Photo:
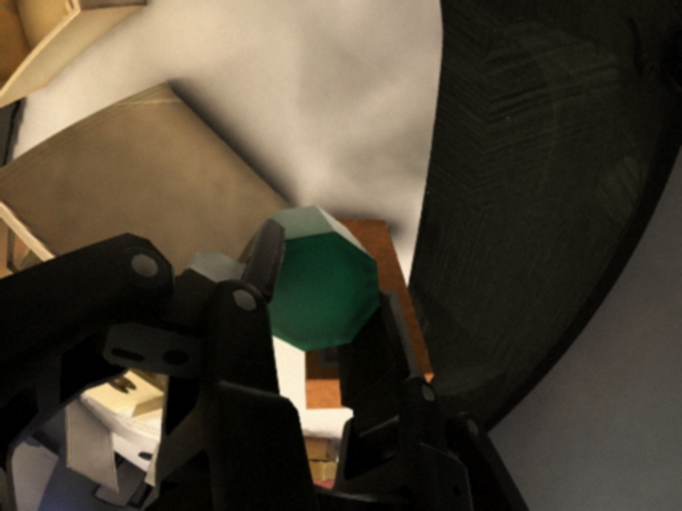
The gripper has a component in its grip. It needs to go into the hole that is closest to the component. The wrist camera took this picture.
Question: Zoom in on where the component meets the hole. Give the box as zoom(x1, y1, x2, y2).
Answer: zoom(120, 121, 510, 511)
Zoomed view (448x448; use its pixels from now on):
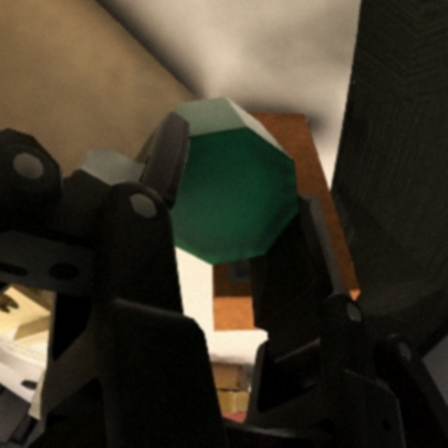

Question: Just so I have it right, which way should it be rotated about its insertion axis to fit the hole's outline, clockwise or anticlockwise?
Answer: Clockwise

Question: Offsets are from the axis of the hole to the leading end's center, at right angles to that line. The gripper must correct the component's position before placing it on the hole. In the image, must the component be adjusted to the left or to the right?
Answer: To the right

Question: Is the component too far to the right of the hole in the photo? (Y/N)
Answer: N

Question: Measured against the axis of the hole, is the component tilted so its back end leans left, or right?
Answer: Left

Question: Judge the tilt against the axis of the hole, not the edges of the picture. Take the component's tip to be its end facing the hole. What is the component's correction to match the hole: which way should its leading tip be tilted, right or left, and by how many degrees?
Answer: Left, 12 degrees

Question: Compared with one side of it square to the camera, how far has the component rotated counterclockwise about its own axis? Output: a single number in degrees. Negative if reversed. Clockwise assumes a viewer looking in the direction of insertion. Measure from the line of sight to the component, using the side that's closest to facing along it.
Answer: 4

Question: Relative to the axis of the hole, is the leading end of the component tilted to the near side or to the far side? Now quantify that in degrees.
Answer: 17° to the near side

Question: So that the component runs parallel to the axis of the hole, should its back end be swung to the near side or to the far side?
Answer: Near side

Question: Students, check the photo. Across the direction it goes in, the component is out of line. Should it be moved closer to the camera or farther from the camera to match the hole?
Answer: Farther

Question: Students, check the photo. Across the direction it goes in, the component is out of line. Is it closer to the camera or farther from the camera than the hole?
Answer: Closer
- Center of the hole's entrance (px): [278, 234]
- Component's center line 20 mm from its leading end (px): [219, 168]
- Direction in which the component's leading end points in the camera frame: [0.10, 0.93, 0.36]
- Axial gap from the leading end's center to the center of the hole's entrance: 29.0 mm
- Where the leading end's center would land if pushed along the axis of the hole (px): [225, 273]
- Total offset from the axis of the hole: 29.9 mm
